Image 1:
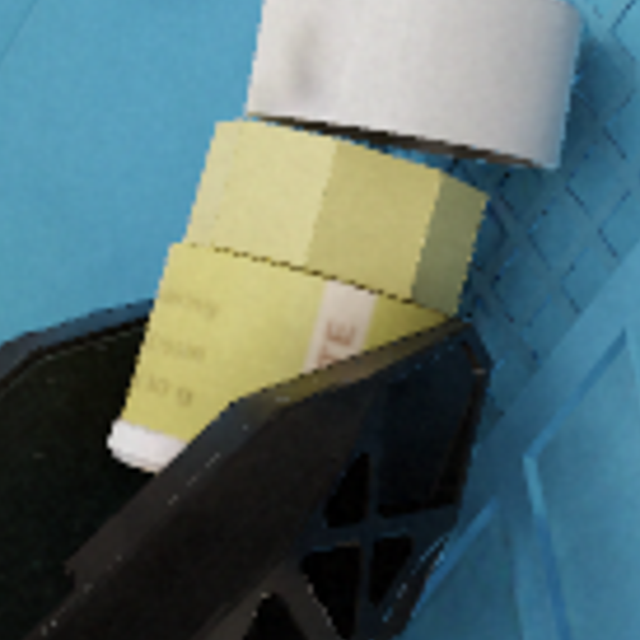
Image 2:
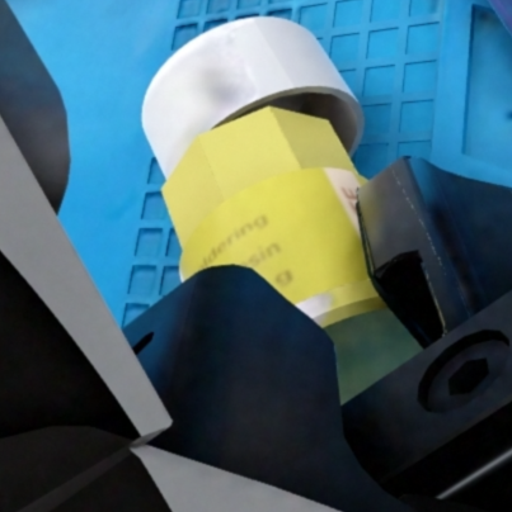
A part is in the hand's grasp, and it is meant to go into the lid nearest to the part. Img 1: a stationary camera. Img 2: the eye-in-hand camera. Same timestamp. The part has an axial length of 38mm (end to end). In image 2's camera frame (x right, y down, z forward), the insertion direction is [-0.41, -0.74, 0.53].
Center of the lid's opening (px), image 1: (400, 141)
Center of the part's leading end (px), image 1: (351, 158)
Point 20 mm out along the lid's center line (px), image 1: (370, 322)
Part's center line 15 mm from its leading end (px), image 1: (314, 290)
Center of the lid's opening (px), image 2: (272, 160)
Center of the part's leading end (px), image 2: (252, 176)
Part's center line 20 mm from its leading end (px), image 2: (296, 272)
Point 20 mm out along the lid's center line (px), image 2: (325, 256)
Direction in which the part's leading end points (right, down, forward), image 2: [-0.34, -0.71, 0.62]
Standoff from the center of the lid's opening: 2.8 mm
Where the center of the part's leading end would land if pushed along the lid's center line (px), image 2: (246, 163)
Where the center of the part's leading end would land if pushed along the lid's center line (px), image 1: (355, 133)

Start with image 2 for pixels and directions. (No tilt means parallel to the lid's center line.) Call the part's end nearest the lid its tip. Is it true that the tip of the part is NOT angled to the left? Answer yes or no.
yes

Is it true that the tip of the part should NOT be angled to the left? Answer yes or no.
no

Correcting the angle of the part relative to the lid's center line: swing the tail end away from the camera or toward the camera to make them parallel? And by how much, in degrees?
6° away

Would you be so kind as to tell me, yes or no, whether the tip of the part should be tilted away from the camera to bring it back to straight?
No

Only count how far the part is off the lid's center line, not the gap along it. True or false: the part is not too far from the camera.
True

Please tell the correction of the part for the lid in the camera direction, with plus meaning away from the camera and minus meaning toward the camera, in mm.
+3.0 mm

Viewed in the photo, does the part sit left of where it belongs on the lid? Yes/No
Yes

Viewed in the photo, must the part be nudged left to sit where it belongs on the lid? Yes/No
No

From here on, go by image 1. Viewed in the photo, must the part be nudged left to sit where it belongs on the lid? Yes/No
No

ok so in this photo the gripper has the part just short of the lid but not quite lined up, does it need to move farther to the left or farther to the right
farther to the right
